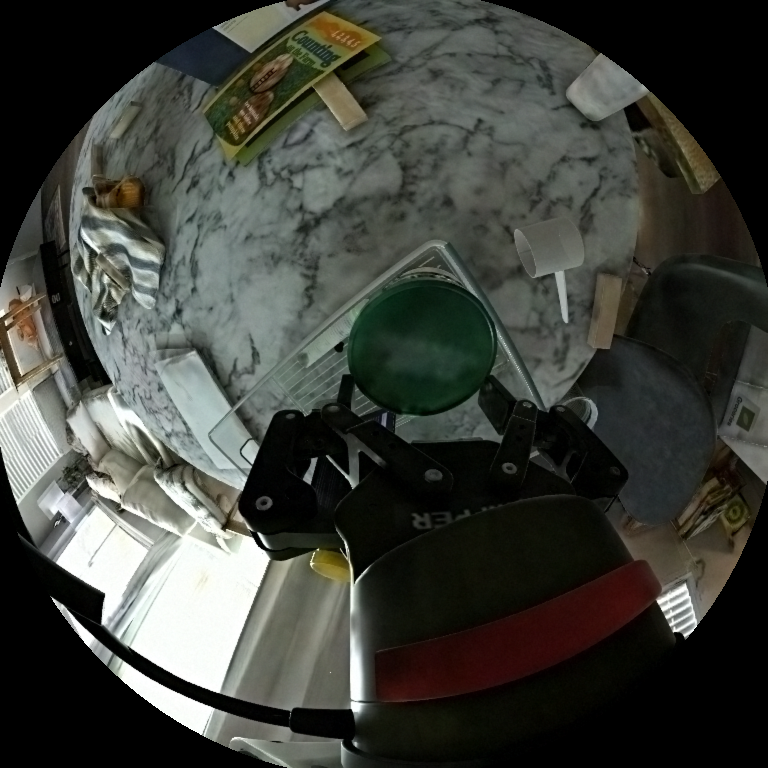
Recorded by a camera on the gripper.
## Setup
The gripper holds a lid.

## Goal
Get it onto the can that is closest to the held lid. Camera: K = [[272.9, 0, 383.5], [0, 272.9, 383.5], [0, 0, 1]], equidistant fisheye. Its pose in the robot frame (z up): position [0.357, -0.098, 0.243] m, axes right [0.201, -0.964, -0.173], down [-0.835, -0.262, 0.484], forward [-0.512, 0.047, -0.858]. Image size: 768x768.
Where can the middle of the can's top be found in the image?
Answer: [425, 330]
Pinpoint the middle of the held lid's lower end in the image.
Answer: [423, 352]
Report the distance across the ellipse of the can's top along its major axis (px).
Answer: 117 px
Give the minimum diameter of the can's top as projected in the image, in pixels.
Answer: 111 px
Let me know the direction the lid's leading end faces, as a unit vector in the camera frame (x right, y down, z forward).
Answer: [-0.04, -0.57, 0.82]
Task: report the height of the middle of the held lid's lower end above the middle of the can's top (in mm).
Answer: 45.4 mm
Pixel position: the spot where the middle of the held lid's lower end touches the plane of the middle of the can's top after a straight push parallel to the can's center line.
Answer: [426, 328]
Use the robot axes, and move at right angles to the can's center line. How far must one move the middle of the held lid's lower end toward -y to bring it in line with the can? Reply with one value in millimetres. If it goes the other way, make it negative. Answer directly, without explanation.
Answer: 0.0
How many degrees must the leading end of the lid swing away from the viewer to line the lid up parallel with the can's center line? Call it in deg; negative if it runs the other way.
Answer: 5
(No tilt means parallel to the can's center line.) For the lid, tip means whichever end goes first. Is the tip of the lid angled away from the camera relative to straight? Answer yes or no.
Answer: no
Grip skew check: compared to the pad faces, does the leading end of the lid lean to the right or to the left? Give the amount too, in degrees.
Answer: 0 degrees
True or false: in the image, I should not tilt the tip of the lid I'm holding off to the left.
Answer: True
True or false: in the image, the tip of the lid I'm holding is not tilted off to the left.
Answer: False
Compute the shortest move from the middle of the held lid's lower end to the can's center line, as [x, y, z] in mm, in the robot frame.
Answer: [-1.7, 0.0, 0.0]
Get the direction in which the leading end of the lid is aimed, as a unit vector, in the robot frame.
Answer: [0.05, 0.23, -0.97]
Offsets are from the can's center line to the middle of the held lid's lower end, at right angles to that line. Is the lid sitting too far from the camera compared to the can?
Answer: No
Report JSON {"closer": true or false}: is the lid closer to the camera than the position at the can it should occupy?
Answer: {"closer": true}
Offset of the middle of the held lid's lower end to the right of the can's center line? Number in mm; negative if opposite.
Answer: 0.2
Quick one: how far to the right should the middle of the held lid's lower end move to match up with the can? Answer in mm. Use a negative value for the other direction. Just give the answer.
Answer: -0.2
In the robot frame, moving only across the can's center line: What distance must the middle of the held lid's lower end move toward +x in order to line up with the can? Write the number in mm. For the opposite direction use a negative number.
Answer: -1.7
